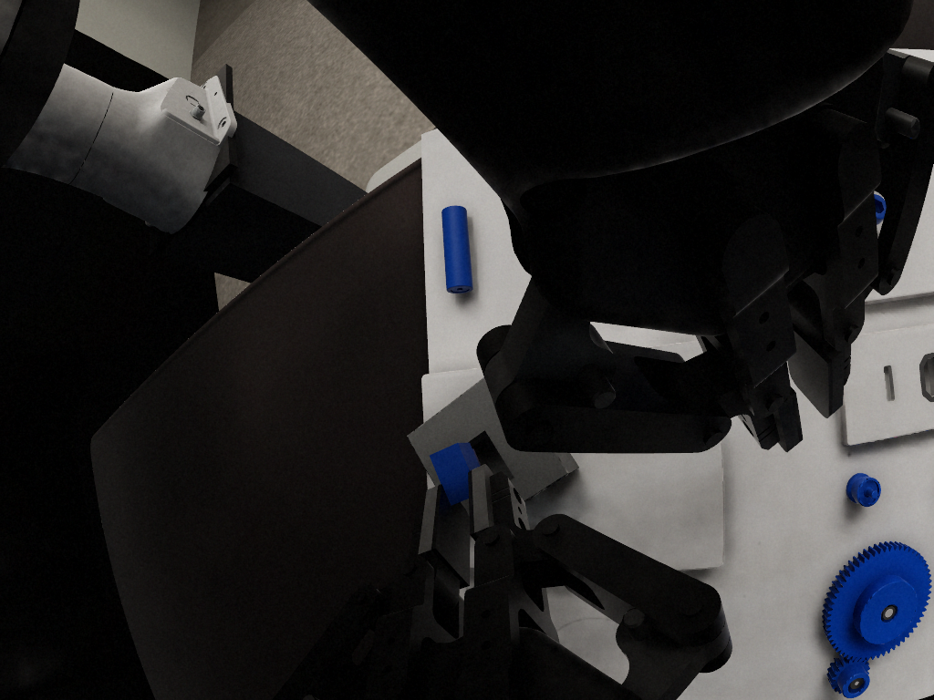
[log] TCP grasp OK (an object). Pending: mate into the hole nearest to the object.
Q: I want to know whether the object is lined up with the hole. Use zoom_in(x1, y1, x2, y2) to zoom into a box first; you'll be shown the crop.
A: zoom_in(430, 410, 550, 530)
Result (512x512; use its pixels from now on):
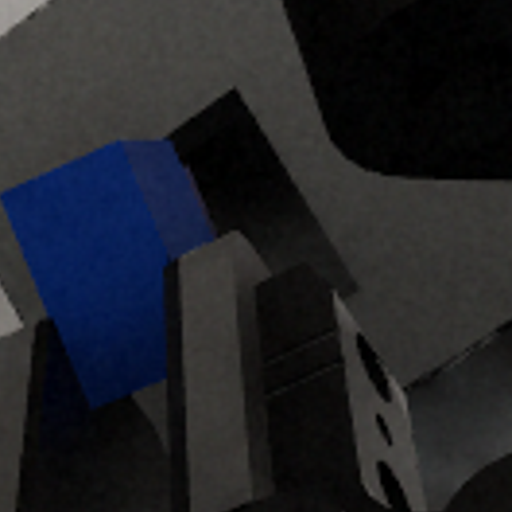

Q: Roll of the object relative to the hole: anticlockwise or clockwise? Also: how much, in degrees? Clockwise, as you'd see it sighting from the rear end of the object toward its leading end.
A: 9° clockwise

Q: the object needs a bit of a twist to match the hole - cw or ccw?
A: ccw

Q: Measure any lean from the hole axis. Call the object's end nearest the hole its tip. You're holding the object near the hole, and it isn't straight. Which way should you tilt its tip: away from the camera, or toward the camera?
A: toward

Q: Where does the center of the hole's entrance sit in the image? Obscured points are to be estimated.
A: (235, 228)

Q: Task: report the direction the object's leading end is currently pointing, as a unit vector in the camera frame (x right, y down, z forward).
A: [0.29, 0.19, 0.94]

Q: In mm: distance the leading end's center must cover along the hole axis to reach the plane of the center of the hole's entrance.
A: 13.7 mm

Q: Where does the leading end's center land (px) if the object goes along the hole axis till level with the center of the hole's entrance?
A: (238, 243)
